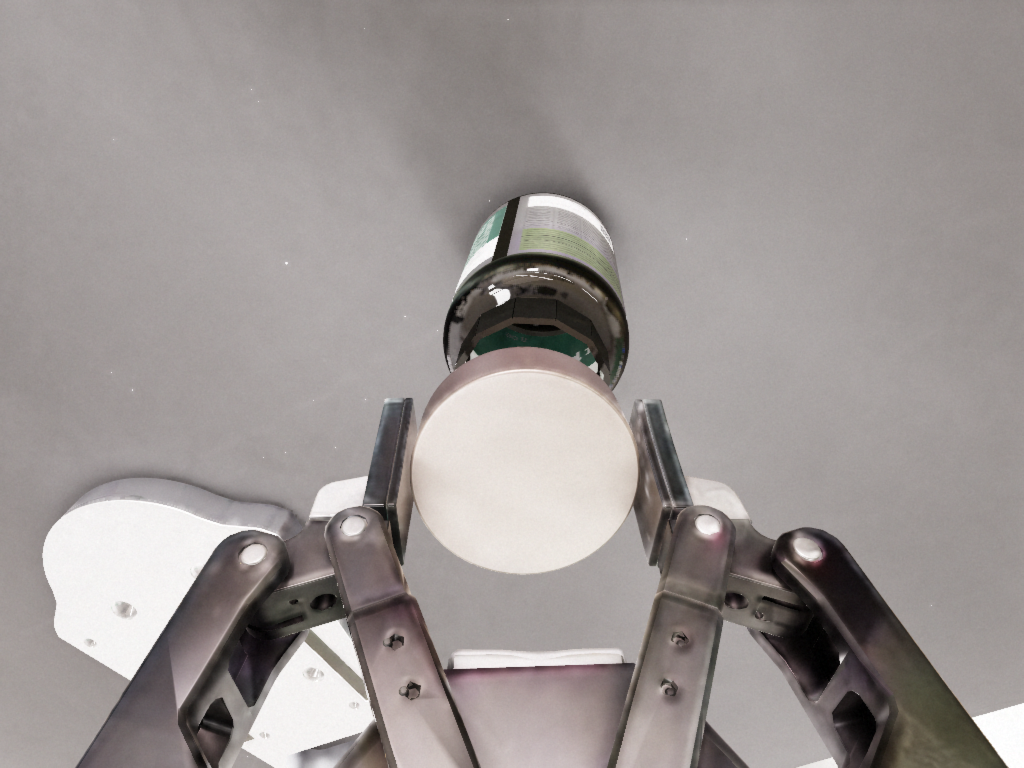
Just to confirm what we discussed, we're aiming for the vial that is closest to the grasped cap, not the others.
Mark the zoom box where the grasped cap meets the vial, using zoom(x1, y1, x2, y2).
zoom(410, 290, 740, 620)
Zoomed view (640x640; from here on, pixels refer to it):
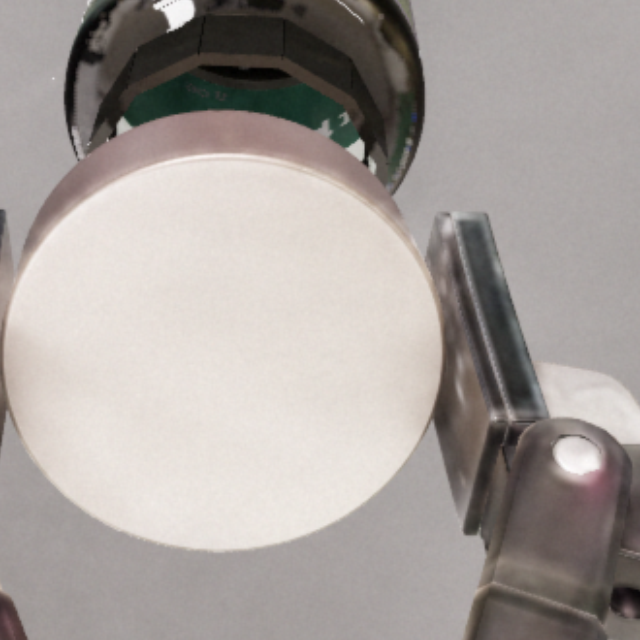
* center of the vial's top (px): (235, 190)
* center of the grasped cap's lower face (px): (218, 301)
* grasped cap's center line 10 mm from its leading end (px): (221, 336)
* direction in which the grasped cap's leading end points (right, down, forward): [-0.02, -0.35, 0.94]
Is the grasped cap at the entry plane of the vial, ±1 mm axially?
no
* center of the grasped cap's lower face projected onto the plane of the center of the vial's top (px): (230, 179)
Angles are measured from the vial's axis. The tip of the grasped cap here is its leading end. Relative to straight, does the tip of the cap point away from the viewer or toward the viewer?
away
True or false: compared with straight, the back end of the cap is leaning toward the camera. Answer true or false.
true
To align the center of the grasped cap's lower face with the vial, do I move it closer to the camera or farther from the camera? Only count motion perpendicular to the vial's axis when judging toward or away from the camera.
farther
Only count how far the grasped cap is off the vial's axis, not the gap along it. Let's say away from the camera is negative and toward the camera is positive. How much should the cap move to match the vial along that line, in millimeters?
-1.8 mm
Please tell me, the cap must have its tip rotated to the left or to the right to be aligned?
To the right.
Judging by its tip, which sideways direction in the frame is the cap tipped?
Left
